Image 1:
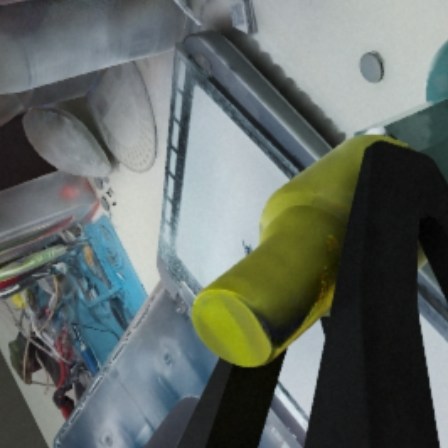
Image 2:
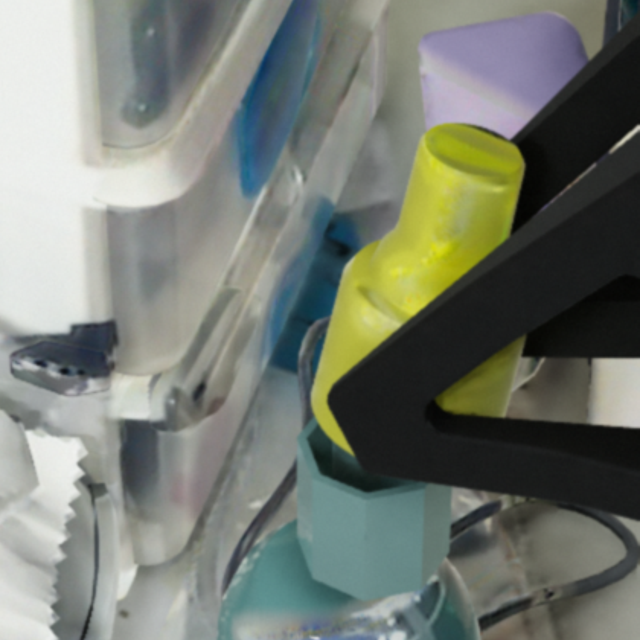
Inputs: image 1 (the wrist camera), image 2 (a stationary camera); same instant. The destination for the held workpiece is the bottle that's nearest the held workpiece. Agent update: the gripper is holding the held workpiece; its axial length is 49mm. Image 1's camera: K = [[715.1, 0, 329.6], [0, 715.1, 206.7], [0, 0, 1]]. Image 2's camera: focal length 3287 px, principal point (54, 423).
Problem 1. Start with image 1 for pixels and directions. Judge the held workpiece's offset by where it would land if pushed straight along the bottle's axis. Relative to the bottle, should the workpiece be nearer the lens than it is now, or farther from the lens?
Farther
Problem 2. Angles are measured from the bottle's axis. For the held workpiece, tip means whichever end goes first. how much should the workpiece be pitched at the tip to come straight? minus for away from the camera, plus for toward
+11°
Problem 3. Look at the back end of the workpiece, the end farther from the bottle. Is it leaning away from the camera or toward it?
Toward it
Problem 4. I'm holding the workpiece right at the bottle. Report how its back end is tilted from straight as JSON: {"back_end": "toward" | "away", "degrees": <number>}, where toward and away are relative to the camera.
{"back_end": "toward", "degrees": 11}
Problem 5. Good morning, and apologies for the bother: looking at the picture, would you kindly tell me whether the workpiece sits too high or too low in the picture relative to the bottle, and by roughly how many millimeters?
Too low, by 3.7 mm
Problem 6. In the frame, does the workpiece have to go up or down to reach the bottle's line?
It has to go up in the frame.
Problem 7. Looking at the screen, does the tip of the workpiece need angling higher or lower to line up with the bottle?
Lower
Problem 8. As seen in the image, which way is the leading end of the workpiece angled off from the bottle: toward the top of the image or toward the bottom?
top
